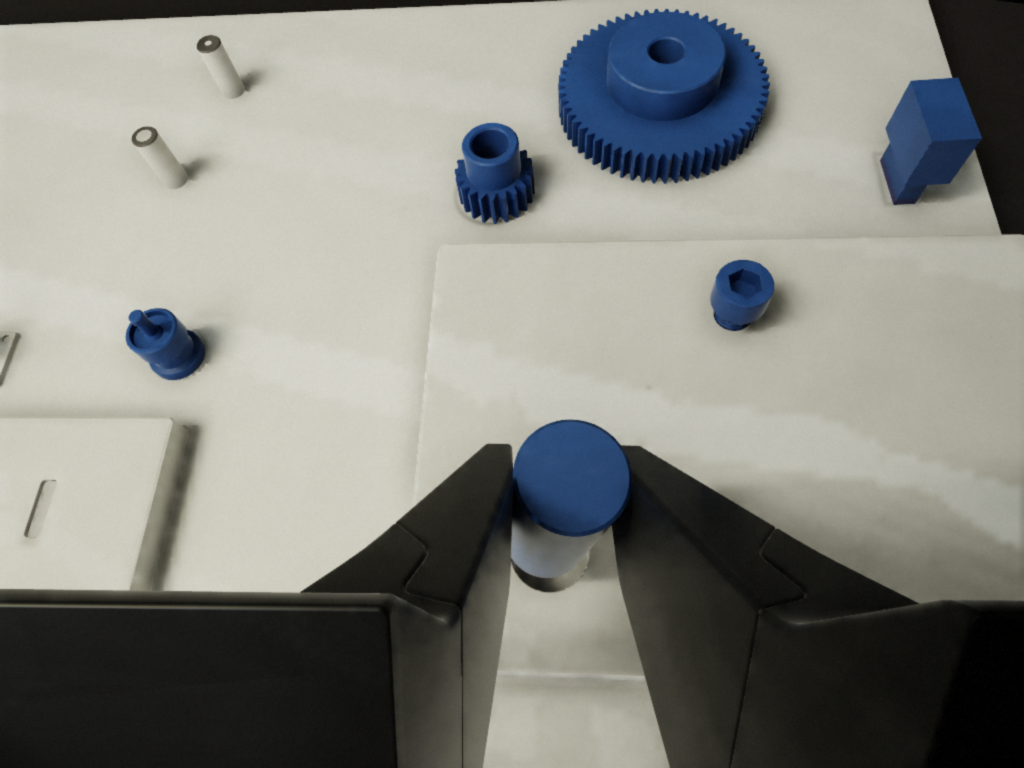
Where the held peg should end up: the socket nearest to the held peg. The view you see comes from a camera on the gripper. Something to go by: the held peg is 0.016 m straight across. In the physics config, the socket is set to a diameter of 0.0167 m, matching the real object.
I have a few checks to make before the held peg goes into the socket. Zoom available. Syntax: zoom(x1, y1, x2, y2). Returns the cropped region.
zoom(450, 420, 730, 700)
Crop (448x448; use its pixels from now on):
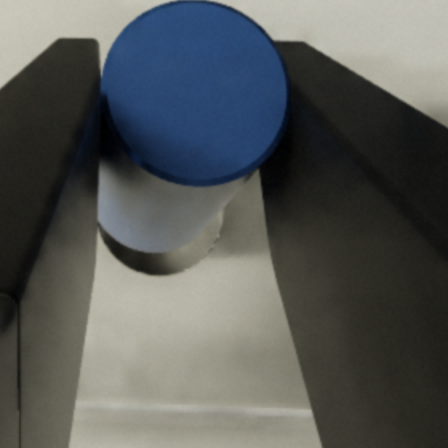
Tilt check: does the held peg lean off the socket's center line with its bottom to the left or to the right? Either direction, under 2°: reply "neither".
Left
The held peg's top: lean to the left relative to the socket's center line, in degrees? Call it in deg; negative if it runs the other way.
-6
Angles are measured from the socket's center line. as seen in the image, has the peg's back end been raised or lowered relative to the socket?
it's been lowered.
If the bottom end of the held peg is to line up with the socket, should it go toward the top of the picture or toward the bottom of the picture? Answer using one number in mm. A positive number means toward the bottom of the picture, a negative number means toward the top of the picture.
0
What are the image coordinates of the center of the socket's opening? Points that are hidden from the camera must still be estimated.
(159, 210)
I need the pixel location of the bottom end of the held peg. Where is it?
(153, 186)
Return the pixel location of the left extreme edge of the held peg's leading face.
(88, 186)
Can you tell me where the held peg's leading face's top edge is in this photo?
(152, 122)
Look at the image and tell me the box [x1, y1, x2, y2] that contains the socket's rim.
[96, 148, 222, 274]
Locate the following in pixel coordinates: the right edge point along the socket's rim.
(222, 209)
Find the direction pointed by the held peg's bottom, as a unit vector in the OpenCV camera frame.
[-0.03, 0.37, 0.93]
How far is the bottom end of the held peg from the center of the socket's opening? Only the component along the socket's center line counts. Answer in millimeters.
Can't tell exactly from nearly end-on: about 8 to 25 mm. A side view would settle it.
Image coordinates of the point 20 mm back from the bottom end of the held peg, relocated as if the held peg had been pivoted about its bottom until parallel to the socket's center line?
(147, 143)
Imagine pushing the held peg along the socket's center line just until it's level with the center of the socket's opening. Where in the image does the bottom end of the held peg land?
(156, 209)
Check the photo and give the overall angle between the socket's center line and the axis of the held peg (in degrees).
7
